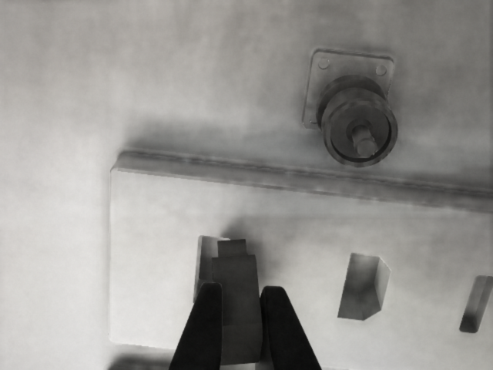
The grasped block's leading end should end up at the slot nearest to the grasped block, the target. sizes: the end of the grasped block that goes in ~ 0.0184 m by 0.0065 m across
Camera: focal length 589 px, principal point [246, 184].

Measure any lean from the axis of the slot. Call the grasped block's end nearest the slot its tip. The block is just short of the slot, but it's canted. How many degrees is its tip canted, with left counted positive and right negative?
+7°

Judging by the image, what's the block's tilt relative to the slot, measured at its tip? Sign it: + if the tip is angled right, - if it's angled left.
-7°

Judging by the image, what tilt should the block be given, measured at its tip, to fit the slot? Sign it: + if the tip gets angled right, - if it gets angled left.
7°

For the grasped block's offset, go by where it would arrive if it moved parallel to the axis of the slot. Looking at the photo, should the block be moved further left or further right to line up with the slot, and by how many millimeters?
Further left, 5 mm

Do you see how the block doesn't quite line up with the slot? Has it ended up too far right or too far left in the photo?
It's ended up too far right.

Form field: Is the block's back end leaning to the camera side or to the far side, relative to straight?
The back end leans 2° to the camera side.

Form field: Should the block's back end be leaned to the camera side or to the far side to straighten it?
The back end should be leaned 2° to the far side.

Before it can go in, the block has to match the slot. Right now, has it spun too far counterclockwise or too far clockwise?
counterclockwise

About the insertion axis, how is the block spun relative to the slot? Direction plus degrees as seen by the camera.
CCW 8°

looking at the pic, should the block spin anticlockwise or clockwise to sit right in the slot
clockwise

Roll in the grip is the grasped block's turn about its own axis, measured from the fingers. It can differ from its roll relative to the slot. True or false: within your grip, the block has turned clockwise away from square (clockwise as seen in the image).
False

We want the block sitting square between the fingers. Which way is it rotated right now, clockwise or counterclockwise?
Right now it's rotated counterclockwise, by 9°.

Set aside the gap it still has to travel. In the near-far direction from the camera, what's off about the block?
It's too near the camera.

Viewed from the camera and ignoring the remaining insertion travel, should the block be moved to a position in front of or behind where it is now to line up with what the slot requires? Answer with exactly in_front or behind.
behind
